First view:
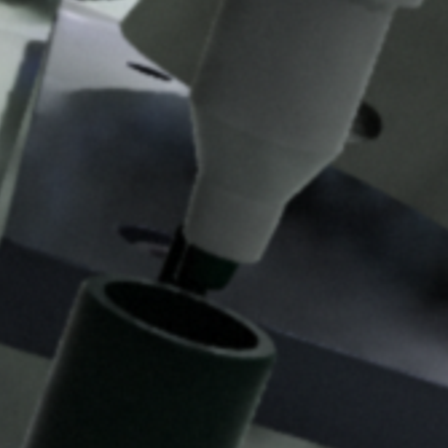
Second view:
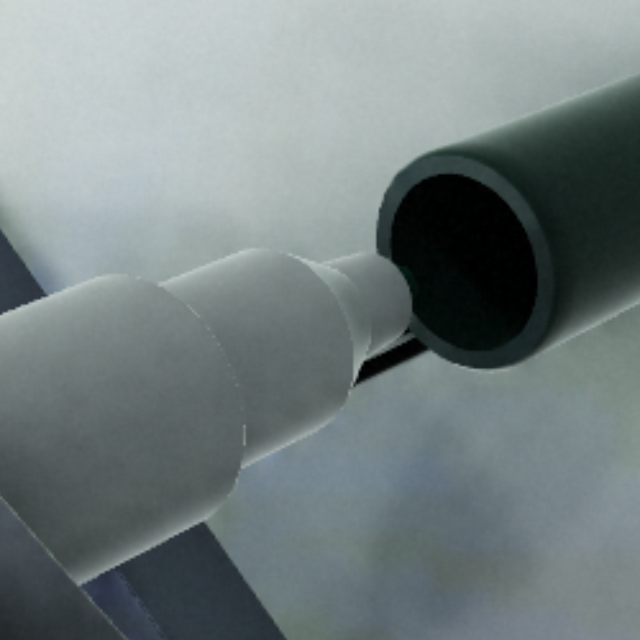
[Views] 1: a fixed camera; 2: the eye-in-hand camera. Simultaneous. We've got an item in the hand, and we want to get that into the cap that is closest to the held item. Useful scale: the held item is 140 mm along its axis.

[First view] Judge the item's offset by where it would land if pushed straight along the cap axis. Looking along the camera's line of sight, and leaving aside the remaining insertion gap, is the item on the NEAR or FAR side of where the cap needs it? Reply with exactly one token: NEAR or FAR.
FAR
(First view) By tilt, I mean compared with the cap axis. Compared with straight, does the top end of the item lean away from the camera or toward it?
toward
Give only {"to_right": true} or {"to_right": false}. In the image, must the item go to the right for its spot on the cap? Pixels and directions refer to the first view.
{"to_right": false}
